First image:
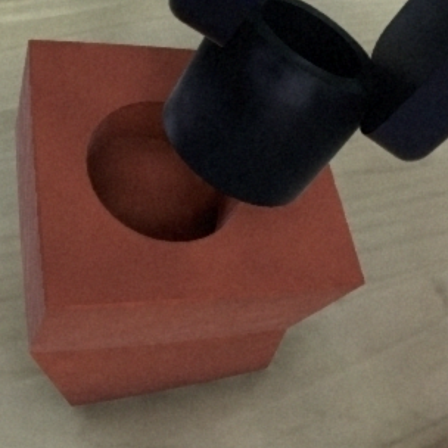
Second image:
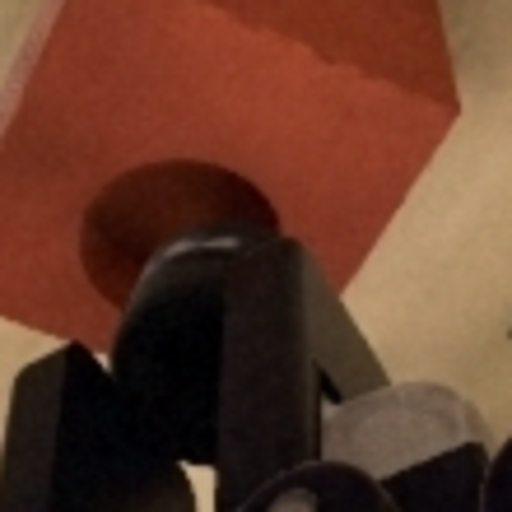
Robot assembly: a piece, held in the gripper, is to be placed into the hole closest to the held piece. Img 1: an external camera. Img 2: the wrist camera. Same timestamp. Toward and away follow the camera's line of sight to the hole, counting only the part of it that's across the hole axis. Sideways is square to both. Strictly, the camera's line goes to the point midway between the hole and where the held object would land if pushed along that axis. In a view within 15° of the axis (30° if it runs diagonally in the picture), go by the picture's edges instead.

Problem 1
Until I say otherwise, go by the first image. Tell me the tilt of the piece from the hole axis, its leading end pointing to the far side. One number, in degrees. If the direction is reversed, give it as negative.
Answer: -16

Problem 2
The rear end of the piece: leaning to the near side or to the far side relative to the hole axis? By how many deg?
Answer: 16° to the far side

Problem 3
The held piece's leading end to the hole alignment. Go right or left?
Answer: Left

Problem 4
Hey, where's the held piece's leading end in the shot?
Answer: [237, 142]

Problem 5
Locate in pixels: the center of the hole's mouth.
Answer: [167, 166]

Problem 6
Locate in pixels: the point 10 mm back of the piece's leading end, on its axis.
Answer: [280, 83]

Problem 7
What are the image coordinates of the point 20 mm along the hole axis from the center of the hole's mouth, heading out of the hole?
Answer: [217, 81]

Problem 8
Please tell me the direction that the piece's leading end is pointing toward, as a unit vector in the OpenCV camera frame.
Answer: [-0.40, 0.65, 0.65]

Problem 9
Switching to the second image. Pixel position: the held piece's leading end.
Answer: [230, 310]

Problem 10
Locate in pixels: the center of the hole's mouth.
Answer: [181, 246]

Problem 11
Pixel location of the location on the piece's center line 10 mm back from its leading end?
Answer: [218, 351]

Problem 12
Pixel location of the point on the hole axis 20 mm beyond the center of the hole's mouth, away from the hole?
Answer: [173, 362]

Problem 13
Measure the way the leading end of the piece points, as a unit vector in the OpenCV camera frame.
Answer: [0.09, -0.32, 0.94]

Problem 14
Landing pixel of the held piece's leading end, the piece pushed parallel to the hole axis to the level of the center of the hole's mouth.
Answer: [231, 233]

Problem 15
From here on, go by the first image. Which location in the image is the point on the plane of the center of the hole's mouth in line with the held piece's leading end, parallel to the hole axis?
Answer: [199, 193]

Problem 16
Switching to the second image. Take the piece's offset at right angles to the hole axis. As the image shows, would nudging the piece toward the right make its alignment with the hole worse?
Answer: Yes

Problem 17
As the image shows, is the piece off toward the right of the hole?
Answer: Yes
